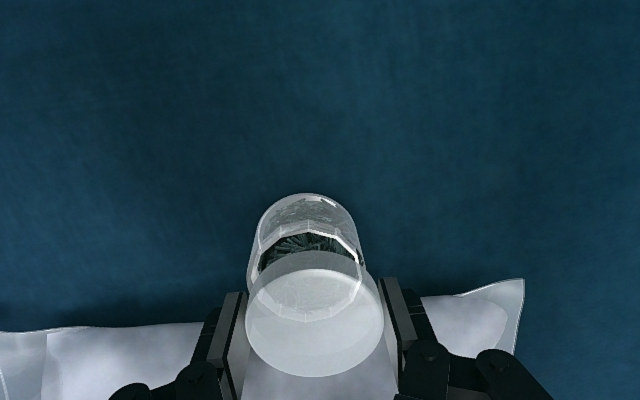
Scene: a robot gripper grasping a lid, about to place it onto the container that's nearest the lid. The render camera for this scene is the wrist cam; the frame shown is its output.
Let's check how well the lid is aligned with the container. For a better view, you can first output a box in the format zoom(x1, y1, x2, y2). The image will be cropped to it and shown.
zoom(180, 190, 380, 390)
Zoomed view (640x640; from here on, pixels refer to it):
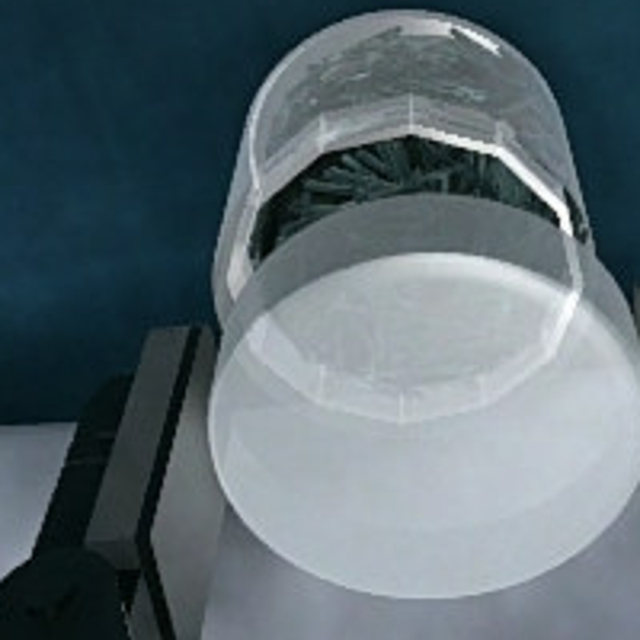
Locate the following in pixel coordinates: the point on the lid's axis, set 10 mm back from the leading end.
(431, 426)
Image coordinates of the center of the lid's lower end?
(430, 373)
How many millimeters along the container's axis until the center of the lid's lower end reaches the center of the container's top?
11 mm
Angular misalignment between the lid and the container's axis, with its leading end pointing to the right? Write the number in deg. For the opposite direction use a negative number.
0
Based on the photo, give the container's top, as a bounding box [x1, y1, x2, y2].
[230, 129, 577, 420]
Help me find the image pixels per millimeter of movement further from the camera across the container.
6.2
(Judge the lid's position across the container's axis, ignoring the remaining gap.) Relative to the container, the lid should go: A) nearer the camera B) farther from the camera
A
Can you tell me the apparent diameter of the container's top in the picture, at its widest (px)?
349
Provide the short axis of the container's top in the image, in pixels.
289
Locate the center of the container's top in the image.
(406, 282)
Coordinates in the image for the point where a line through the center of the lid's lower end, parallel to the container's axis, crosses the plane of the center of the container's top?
(428, 322)
